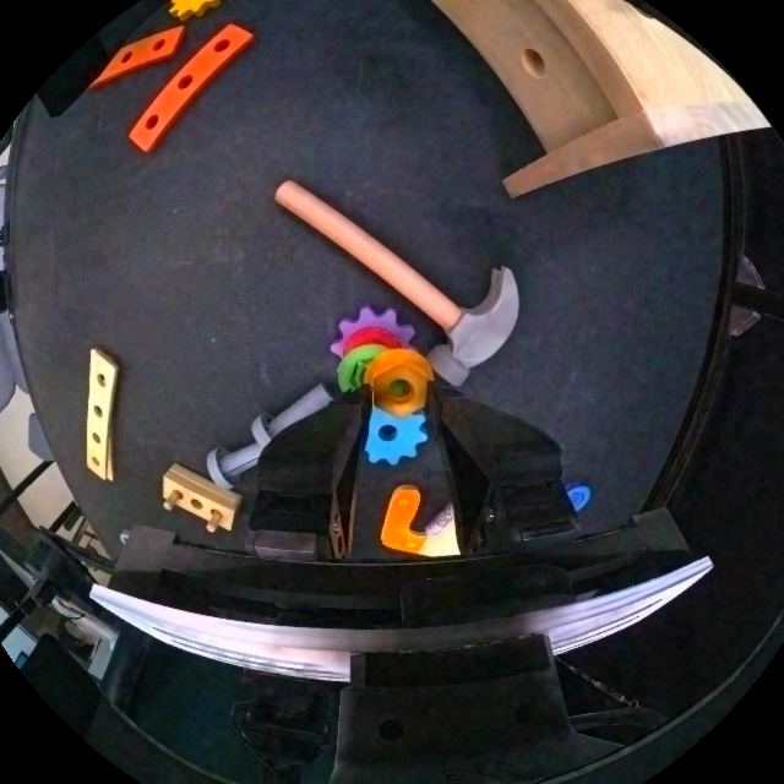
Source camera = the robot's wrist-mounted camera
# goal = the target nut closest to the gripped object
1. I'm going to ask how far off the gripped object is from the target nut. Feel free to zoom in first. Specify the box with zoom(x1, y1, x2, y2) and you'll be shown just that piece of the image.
zoom(300, 290, 500, 490)
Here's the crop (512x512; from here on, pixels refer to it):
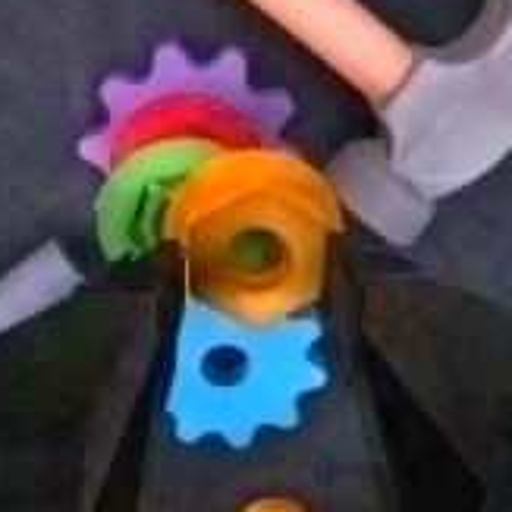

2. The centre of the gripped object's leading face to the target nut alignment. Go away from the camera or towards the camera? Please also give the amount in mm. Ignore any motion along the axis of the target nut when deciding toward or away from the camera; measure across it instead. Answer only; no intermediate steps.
0.9 mm towards
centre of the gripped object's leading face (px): [253, 235]
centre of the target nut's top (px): [185, 225]
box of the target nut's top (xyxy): [97, 138, 275, 306]
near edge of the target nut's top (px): [182, 138]
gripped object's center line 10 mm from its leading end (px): [256, 256]
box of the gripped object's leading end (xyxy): [163, 148, 342, 314]
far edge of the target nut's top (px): [188, 306]
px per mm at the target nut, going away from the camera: 4.8
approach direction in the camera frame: [-0.02, -0.41, 0.91]
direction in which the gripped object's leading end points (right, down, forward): [-0.03, -0.41, 0.91]
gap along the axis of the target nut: 2.9 mm
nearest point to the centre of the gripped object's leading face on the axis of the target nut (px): [185, 231]
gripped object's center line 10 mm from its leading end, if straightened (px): [255, 256]
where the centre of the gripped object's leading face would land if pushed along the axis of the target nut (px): [252, 229]
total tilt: 0°
